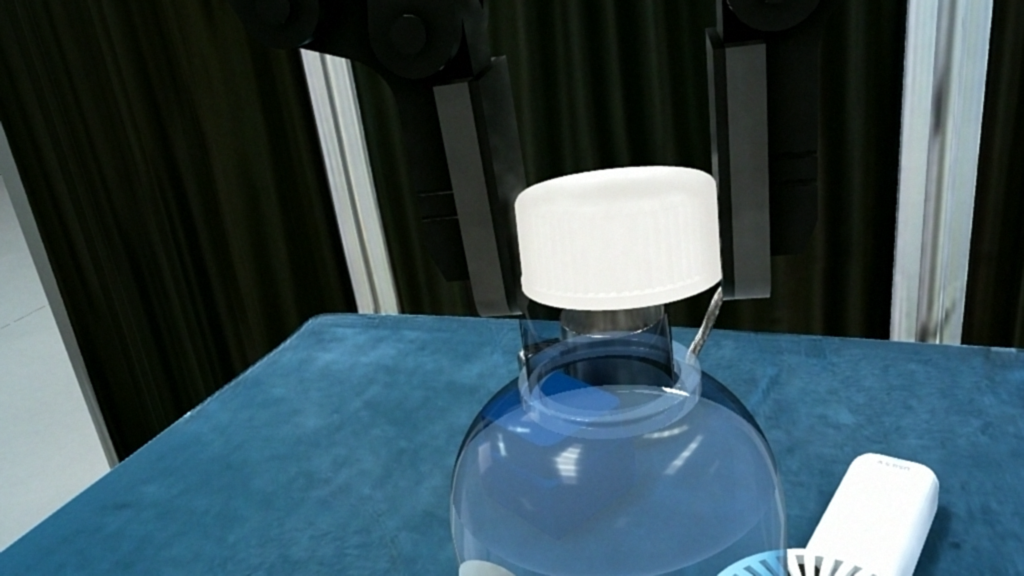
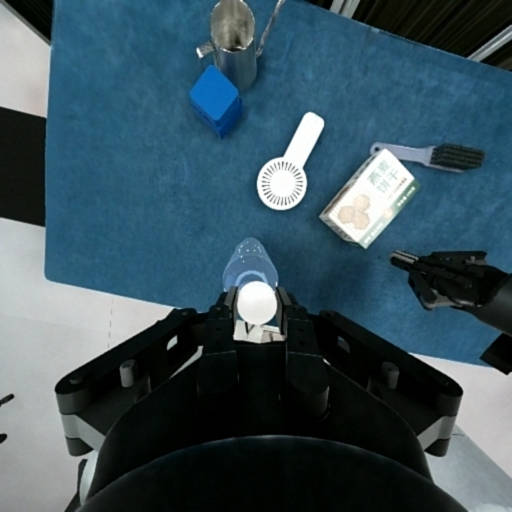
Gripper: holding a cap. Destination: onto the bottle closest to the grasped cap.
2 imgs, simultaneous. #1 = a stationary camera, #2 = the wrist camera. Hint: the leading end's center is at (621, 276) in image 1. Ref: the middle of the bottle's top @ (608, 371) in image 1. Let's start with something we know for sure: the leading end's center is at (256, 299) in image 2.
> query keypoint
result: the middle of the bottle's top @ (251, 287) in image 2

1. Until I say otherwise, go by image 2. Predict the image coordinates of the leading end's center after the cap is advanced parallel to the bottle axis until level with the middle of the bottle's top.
(256, 291)
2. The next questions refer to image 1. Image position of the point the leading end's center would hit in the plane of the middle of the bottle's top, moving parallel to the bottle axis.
(630, 382)
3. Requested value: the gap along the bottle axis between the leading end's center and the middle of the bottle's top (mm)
19
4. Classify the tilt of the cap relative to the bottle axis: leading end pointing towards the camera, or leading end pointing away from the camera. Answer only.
Towards
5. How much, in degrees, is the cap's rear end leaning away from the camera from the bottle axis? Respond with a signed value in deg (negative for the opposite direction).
6
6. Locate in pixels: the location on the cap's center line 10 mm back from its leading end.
(616, 215)
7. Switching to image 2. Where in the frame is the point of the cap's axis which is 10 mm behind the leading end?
(257, 303)
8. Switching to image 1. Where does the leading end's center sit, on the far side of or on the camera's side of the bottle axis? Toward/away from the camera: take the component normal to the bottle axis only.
Camera's side
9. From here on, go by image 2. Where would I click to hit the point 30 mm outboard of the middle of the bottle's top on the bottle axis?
(252, 300)
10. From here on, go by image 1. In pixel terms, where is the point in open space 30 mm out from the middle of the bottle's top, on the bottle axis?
(592, 207)
